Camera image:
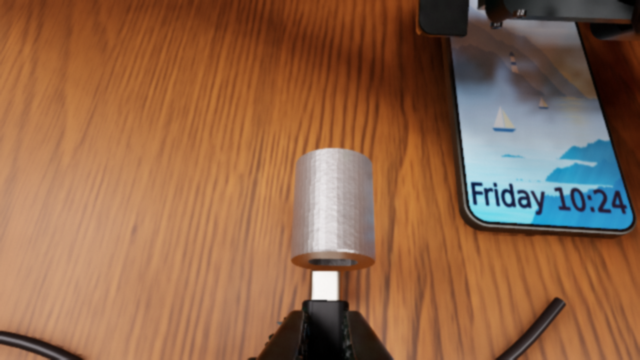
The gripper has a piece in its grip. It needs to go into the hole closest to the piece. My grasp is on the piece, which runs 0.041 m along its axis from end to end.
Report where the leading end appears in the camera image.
(325, 271)
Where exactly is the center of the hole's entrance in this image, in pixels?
(332, 262)
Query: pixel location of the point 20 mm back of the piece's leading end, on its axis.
(324, 354)
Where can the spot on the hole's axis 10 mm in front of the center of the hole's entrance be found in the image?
(332, 302)
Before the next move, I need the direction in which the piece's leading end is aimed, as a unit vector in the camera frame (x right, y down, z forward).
[0.02, -0.92, 0.40]
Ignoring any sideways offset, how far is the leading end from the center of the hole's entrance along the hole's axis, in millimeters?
1.8 mm
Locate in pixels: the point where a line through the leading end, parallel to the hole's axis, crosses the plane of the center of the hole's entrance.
(325, 265)
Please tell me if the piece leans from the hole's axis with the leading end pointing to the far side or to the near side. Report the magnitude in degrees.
near side, 2°
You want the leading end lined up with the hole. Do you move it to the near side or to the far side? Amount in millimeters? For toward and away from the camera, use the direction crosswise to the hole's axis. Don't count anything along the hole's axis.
near side, 3.3 mm
